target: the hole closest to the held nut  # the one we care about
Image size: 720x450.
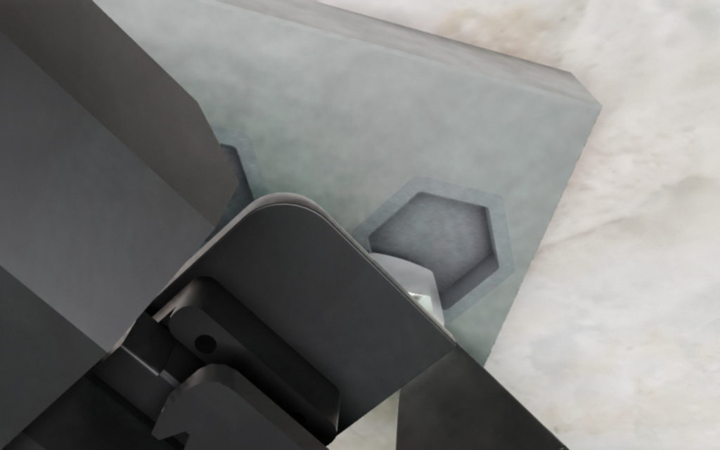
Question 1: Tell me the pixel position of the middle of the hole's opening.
(433, 253)
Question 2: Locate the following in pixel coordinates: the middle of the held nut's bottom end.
(387, 300)
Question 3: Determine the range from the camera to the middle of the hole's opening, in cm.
17.2 cm
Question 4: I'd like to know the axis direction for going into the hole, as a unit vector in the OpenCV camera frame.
[-0.05, -0.48, 0.87]
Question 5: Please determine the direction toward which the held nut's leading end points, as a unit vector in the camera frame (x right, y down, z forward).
[0.13, -0.48, 0.87]
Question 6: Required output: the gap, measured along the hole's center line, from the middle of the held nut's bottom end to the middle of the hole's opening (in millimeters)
4
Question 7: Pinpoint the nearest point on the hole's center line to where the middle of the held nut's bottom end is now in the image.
(435, 262)
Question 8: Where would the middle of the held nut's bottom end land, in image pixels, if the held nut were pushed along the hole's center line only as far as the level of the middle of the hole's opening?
(385, 291)
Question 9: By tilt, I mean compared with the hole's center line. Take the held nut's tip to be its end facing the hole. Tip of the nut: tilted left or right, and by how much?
Right by 10°
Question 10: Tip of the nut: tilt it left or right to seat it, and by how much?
Left by 10°
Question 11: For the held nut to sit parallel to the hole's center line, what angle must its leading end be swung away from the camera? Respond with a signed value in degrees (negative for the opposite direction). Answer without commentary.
-2
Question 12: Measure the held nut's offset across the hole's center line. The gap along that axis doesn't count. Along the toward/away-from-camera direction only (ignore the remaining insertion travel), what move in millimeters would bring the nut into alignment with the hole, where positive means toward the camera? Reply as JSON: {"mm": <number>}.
{"mm": 8}
